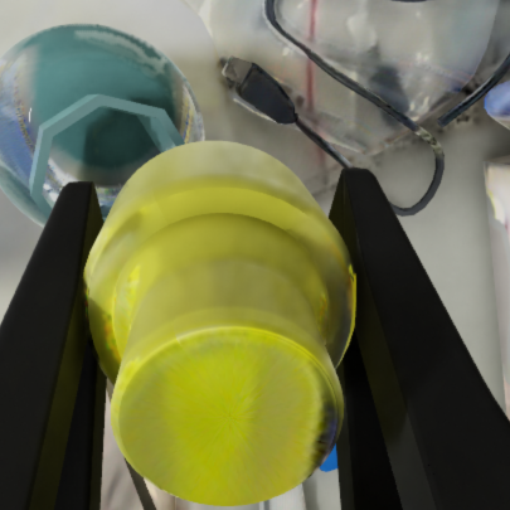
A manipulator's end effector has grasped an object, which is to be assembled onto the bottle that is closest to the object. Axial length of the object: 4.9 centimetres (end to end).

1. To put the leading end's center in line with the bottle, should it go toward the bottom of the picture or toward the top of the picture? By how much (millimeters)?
up, 8 mm

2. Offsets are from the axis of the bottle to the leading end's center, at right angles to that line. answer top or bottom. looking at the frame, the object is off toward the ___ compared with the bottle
bottom

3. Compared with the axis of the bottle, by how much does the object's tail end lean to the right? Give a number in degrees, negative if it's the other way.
-12

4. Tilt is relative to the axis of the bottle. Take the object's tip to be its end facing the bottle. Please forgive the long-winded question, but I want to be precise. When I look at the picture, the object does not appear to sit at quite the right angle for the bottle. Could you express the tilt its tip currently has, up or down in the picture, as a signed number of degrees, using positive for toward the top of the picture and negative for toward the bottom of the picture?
+4°

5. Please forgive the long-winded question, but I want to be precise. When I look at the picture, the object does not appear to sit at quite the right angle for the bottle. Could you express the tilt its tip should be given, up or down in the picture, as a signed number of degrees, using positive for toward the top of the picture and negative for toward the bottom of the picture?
-4°

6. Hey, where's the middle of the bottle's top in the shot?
[116, 180]

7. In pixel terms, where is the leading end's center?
[215, 252]

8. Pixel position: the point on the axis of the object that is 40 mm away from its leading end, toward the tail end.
[224, 376]

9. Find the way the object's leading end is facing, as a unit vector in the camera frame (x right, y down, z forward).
[-0.04, -0.27, 0.96]

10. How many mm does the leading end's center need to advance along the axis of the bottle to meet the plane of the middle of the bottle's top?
Can't tell exactly when looking along the axis: probably 9 to 21 mm. A side view would settle it.

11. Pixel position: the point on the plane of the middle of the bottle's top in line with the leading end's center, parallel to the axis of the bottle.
[193, 235]

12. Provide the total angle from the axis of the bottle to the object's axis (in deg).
13 deg
